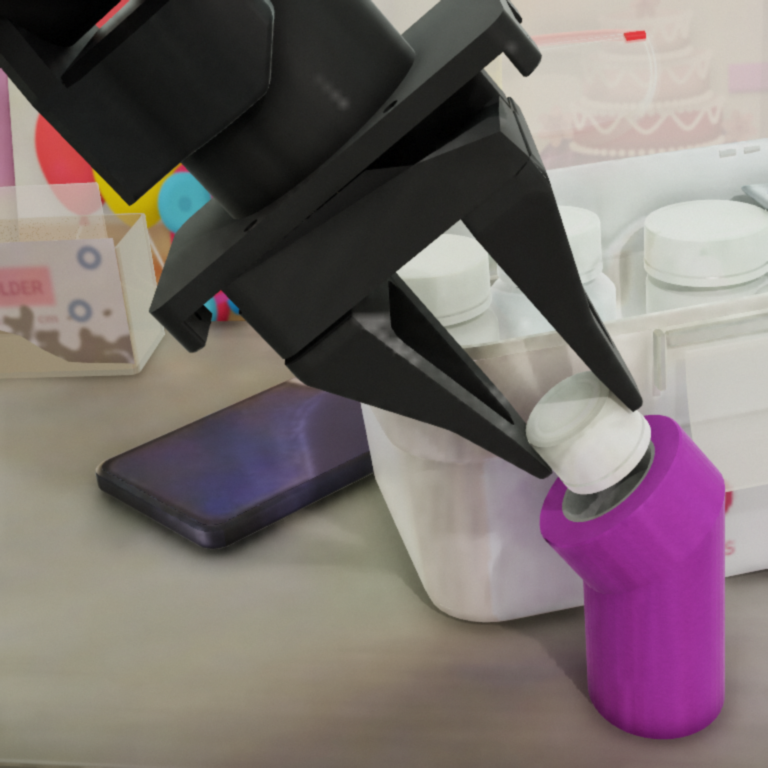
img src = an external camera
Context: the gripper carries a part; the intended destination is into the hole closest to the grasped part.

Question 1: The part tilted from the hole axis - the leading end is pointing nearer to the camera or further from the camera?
further
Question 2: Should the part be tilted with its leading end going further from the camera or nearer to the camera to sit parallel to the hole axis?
nearer
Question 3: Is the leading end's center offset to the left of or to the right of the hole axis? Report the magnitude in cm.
0.40 cm right
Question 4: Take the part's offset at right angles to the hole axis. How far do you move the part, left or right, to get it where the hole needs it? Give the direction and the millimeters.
4.0 mm left
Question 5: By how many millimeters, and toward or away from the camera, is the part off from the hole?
2.2 mm toward the camera.
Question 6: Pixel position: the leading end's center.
[606, 453]
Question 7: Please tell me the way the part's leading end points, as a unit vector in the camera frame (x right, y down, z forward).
[0.62, 0.66, 0.43]
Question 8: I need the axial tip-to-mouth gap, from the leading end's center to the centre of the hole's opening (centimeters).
0.65
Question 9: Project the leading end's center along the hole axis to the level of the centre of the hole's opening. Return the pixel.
[622, 470]
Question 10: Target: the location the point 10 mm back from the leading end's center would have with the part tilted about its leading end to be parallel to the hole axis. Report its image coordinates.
[582, 427]
